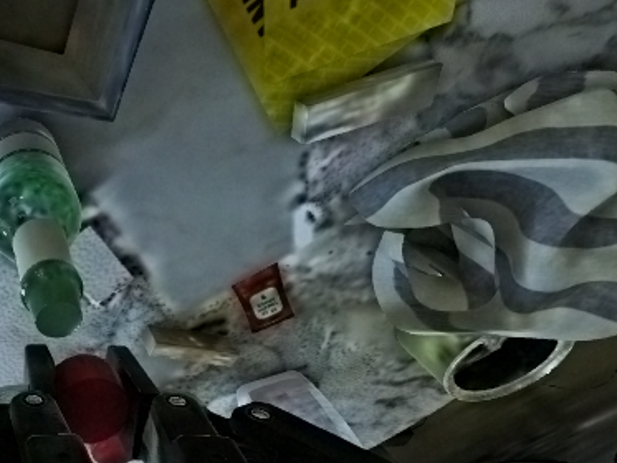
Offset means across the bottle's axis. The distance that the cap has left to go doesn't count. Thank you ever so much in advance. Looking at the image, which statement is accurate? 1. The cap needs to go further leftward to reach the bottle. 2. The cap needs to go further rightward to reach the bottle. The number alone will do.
1
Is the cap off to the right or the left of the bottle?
It's off to the right.
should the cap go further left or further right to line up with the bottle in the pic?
further left
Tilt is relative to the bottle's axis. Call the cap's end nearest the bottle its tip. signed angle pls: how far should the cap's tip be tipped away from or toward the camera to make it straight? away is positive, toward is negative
-13°
